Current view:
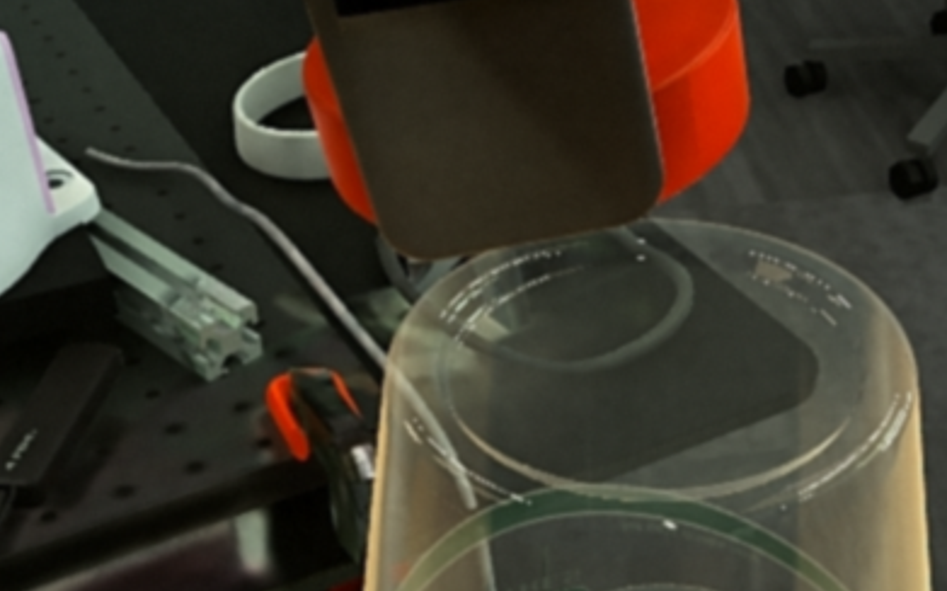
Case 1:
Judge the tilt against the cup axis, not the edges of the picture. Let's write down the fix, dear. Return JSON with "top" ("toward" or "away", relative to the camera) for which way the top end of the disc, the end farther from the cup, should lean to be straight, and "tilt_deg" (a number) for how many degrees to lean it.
{"top": "away", "tilt_deg": 2.2}
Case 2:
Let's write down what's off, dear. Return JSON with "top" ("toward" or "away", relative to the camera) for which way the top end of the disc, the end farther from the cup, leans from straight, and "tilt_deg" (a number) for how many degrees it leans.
{"top": "toward", "tilt_deg": 2.2}
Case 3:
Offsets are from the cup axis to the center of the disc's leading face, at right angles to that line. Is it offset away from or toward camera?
Toward
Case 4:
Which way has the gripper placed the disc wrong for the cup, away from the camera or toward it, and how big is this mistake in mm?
Toward the camera, 1.2 mm.
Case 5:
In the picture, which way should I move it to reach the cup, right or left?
right
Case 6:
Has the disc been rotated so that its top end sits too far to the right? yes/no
no
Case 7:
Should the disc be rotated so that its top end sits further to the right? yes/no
yes
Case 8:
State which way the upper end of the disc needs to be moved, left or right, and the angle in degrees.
Right, 9.2 degrees
